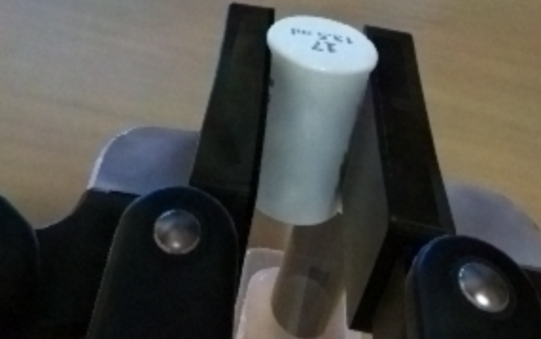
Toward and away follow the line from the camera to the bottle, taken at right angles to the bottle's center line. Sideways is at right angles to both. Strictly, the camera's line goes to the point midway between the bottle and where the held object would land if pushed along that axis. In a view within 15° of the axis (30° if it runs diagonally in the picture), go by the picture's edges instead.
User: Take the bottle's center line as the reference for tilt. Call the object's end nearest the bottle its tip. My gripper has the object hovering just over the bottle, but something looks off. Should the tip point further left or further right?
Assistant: Further left.

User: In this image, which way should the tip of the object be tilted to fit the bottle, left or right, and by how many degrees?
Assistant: Left, 4 degrees

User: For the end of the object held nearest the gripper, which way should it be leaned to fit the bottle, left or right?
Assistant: right

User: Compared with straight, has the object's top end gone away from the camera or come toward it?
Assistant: Away

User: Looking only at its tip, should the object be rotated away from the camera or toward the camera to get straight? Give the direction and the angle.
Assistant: Away from the camera, 12°

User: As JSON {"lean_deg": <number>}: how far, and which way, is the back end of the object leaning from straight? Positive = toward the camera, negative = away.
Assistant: {"lean_deg": -12}

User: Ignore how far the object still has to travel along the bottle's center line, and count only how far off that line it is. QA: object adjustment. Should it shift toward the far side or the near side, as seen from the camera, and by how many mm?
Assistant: Far side, 6 mm

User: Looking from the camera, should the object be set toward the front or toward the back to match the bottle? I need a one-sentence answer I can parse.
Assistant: It should be set toward the back.

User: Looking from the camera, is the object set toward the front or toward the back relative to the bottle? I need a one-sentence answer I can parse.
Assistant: It is set toward the front.

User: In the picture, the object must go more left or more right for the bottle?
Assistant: More right
